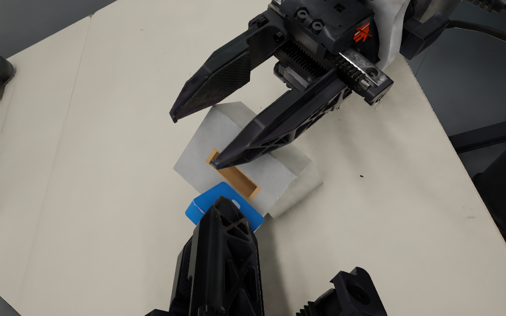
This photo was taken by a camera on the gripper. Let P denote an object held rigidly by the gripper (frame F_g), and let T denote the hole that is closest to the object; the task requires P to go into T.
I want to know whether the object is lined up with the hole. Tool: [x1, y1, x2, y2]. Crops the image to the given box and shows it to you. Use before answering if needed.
[150, 130, 300, 280]
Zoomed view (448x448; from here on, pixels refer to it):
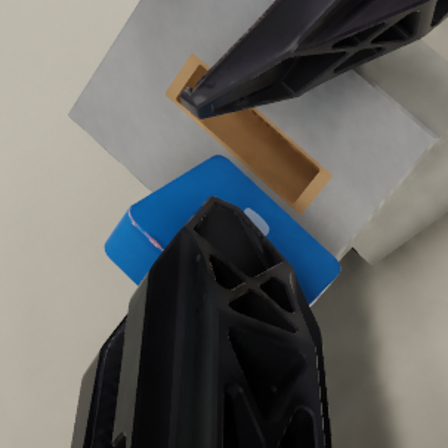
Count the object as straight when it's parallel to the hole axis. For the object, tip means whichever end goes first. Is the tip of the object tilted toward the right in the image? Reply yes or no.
yes
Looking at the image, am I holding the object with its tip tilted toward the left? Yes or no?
No
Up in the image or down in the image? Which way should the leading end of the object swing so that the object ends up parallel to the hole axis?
Down
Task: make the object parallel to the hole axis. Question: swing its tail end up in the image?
Yes
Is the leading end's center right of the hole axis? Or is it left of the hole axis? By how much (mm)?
Right, 11.2 mm
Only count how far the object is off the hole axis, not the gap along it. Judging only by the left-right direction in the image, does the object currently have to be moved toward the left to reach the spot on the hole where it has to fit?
Yes
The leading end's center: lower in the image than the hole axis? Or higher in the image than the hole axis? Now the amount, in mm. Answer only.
Lower, 12.8 mm
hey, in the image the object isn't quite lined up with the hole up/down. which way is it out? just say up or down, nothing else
down
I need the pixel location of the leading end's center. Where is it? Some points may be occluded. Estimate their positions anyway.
(269, 223)
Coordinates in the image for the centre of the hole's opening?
(246, 133)
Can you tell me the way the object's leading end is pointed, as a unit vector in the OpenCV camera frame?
[0.42, -0.24, 0.87]
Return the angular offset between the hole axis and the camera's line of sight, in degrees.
30°
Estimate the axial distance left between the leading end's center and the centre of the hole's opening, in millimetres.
14.0 mm
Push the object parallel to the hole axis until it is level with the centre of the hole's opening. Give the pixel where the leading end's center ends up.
(297, 200)
